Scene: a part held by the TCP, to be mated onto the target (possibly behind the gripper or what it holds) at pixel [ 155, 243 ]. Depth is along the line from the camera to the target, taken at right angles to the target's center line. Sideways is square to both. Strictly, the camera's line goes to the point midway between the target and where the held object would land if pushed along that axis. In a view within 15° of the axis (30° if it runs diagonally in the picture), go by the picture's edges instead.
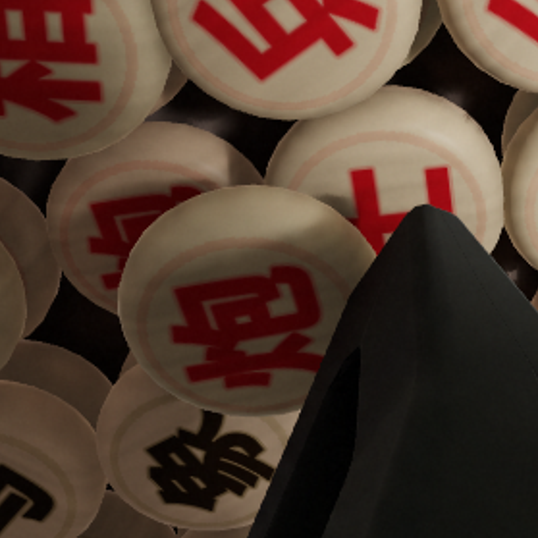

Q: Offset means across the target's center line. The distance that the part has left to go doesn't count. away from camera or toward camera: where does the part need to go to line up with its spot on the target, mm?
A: away from camera, 7 mm

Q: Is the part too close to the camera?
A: Yes.

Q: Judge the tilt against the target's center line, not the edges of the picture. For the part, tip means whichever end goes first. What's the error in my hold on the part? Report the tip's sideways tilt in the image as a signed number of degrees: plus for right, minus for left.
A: -2°

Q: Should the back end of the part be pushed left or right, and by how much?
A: Left, 2°

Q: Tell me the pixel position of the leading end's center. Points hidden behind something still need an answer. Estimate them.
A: [259, 279]

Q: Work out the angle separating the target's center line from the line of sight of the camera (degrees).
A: 36 deg

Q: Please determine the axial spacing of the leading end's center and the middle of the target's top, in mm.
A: 11 mm

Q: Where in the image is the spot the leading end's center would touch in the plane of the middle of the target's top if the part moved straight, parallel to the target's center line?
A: [271, 223]
